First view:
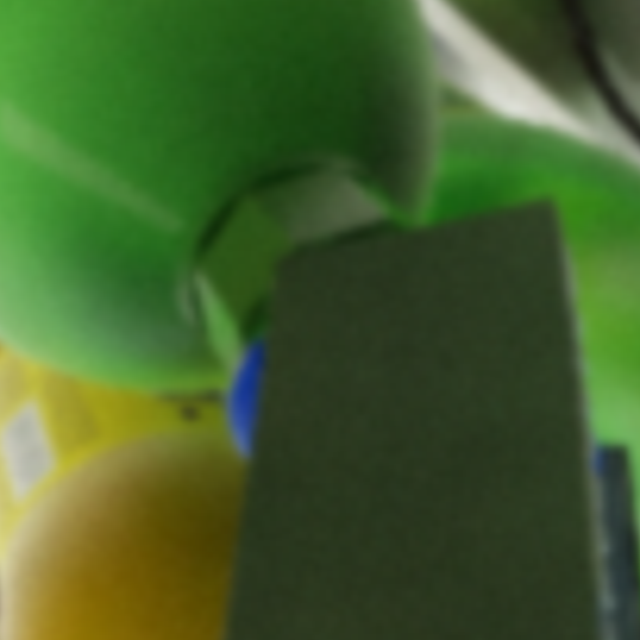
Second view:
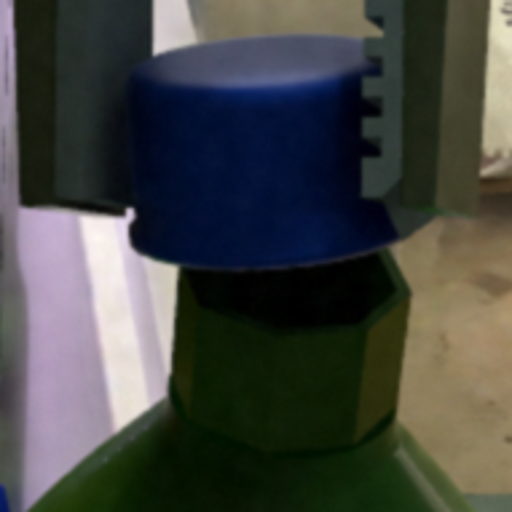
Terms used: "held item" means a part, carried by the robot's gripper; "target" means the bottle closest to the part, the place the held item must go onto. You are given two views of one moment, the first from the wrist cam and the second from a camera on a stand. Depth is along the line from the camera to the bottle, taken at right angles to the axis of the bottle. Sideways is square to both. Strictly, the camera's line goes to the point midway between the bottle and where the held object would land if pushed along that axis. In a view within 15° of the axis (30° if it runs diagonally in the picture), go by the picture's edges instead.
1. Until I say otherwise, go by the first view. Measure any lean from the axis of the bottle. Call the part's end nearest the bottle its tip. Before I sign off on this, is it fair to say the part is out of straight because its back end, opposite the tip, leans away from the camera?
Yes
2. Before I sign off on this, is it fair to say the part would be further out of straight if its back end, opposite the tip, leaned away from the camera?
Yes
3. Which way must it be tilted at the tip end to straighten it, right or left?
left
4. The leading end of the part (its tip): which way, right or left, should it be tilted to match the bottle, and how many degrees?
Left, 14°
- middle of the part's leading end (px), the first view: (387, 378)
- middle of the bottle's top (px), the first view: (357, 335)
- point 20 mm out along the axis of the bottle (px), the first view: (449, 435)
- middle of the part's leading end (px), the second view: (277, 227)
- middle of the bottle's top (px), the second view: (295, 274)
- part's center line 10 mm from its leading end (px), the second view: (269, 137)
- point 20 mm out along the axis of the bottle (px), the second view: (312, 112)
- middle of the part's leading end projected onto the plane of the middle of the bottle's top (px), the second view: (273, 269)
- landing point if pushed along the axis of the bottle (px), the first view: (365, 353)
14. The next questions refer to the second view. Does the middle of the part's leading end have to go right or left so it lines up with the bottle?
right
